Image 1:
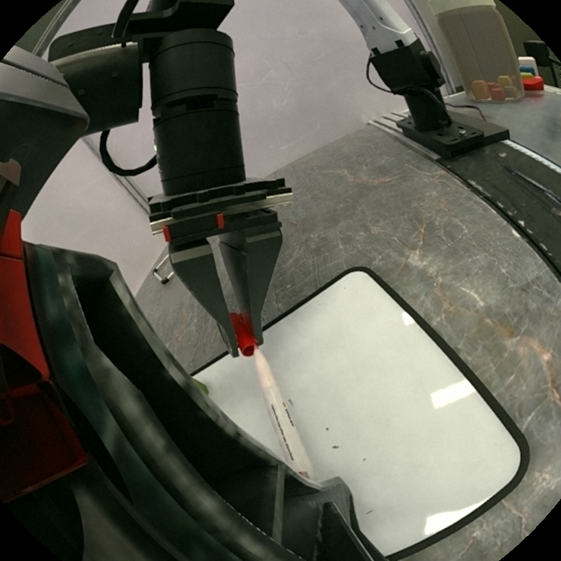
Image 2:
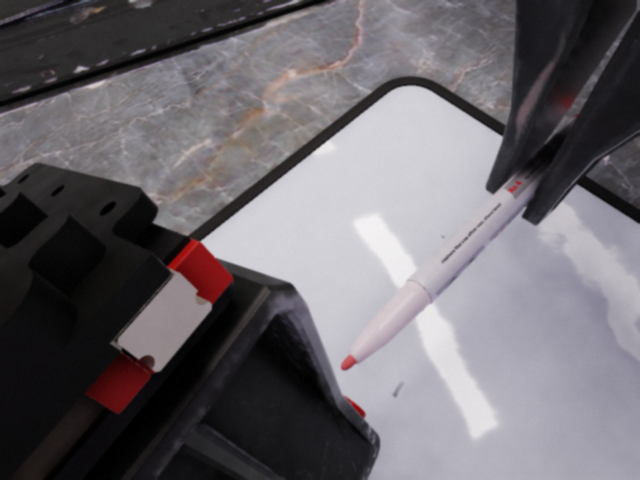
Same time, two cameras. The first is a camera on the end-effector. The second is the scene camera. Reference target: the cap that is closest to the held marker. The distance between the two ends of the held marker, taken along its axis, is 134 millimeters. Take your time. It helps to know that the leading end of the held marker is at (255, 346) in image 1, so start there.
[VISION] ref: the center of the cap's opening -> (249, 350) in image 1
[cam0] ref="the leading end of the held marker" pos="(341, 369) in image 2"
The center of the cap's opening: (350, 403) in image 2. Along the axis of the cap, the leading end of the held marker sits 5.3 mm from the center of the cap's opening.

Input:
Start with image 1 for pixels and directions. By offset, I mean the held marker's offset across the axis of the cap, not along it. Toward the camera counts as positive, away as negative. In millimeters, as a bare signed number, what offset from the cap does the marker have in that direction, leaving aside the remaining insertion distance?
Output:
6.5

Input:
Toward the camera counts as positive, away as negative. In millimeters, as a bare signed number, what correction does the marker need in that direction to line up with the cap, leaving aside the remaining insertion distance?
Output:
-6.5

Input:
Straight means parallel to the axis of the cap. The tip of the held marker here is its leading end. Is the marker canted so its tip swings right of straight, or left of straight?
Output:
Right

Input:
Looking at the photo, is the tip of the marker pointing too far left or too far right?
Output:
It's pointing too far right.

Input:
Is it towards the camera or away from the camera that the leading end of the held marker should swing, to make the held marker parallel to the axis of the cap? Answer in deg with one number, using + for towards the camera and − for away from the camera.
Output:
-6

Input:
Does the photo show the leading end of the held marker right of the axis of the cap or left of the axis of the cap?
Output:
right

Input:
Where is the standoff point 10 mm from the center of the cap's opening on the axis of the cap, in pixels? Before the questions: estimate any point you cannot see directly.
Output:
(254, 361)

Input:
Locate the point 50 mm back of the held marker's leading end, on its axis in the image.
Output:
(281, 419)

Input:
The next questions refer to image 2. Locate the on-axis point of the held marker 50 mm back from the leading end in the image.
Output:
(453, 256)

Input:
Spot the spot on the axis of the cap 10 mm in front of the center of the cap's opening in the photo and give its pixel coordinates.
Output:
(370, 373)

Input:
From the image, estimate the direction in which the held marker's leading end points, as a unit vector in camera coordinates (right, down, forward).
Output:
[-0.71, 0.61, -0.35]

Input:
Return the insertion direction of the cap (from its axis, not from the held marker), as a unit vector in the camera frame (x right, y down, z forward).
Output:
[-0.58, 0.72, -0.37]

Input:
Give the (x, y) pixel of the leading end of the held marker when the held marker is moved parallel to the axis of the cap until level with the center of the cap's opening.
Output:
(330, 385)

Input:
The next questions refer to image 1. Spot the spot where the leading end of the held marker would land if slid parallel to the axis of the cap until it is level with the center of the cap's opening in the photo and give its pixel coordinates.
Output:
(252, 341)

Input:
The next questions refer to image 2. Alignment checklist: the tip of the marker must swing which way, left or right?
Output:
right

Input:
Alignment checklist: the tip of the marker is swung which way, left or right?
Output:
left

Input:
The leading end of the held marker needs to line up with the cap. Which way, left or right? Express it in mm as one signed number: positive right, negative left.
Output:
7.0

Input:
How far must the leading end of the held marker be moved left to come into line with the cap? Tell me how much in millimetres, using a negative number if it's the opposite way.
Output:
-7.0
